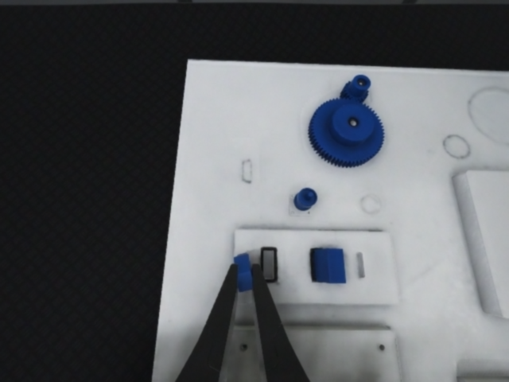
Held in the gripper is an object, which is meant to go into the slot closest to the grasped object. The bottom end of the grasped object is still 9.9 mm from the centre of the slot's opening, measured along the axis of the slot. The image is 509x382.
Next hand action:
Tilt the object's rear end 13.6° up in the image, pivoting on its leading end. Turn it 15.0° clockwise, as seen from its rear end. Move the object 16.4 mm right and 1.2 mm up in the image. Then guide it straight in.
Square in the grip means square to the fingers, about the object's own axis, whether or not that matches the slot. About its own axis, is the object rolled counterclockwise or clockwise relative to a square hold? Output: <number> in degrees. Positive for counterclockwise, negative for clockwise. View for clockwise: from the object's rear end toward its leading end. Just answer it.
14.6
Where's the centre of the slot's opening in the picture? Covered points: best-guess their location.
[268, 264]
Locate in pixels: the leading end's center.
[245, 267]
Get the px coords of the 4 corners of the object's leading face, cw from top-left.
[237, 254], [246, 252], [253, 279], [244, 282]
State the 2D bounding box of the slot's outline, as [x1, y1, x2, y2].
[263, 250, 274, 279]
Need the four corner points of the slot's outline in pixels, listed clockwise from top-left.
[263, 250], [273, 250], [274, 279], [263, 279]
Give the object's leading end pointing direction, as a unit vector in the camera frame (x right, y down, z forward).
[-0.03, 0.04, 1.00]
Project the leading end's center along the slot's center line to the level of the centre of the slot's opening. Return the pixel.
[245, 266]
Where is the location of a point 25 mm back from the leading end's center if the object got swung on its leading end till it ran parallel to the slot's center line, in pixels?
[245, 269]
